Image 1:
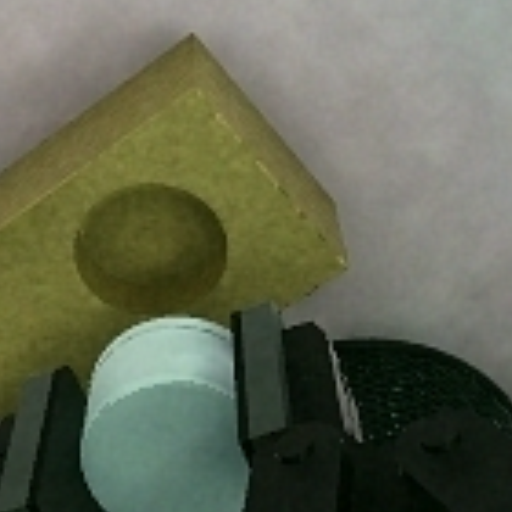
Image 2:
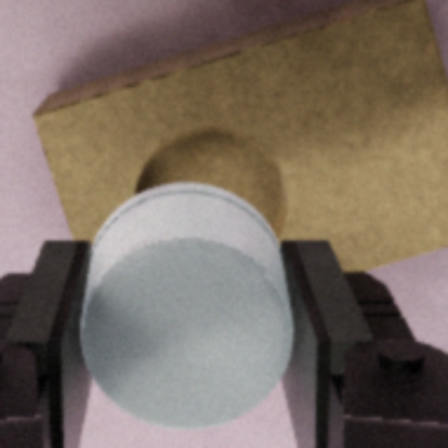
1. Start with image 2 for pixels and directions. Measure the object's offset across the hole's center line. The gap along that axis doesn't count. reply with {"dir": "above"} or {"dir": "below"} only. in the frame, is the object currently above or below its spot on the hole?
{"dir": "above"}
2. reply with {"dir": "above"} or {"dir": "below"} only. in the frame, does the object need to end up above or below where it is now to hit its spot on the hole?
{"dir": "below"}
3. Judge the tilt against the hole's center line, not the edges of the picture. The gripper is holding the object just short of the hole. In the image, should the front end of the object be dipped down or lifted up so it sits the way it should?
down
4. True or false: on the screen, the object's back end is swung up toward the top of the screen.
False
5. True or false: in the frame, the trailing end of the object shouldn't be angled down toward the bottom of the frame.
True
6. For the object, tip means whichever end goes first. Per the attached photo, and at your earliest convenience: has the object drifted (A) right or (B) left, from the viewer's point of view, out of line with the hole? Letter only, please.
B
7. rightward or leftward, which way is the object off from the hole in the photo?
leftward
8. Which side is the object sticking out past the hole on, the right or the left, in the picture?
left
